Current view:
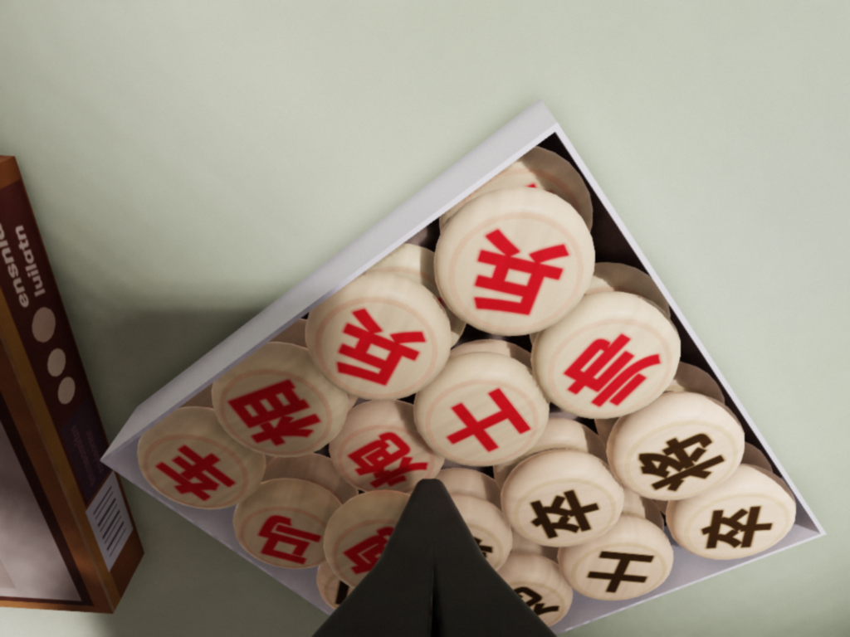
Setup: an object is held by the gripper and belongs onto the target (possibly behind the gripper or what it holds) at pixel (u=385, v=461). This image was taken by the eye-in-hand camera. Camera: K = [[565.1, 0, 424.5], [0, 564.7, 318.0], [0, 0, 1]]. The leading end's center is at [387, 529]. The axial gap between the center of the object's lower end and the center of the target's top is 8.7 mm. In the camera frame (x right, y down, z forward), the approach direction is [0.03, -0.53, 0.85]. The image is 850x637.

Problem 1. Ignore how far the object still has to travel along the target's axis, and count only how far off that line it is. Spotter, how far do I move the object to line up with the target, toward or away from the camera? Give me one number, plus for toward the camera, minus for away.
+12.0 mm

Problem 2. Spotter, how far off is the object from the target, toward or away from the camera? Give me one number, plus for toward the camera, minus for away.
-12.0 mm

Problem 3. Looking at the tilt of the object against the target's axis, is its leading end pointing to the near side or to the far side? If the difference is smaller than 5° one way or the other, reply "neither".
far side

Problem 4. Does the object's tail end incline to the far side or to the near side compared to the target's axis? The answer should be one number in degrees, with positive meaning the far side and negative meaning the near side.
-6.9
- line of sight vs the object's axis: 45.7°
